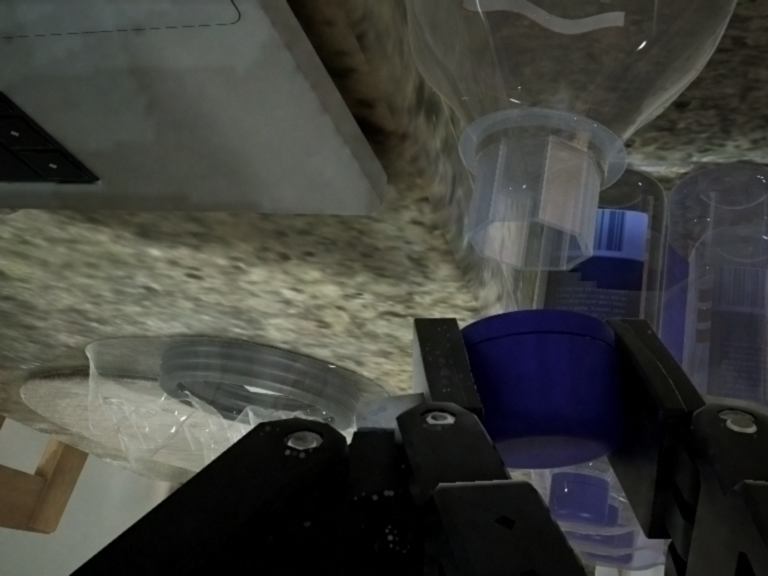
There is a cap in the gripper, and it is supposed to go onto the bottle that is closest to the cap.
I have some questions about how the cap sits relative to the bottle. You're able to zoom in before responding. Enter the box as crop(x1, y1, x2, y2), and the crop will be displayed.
crop(360, 150, 720, 510)
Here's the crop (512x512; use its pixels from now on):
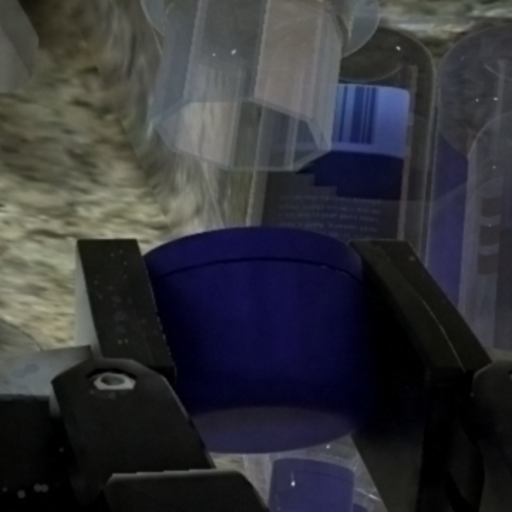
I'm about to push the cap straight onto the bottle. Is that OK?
Not yet. Tilt the cap's rear end 11.1 deg to the left and 2.5 deg further from the camera, pivoting on its leading end. Shift the cap 2.8 mm to the left. Then guide it straight on.
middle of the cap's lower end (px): (243, 271)
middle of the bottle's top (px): (239, 136)
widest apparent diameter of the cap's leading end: 234 px
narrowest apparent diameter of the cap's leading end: 84 px
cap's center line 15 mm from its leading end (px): (252, 386)
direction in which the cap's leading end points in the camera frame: [-0.01, -0.91, 0.42]
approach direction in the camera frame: [0.18, -0.91, 0.36]
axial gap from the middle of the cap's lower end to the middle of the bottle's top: 19.1 mm
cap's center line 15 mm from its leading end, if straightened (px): (227, 386)
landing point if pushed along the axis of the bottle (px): (261, 136)
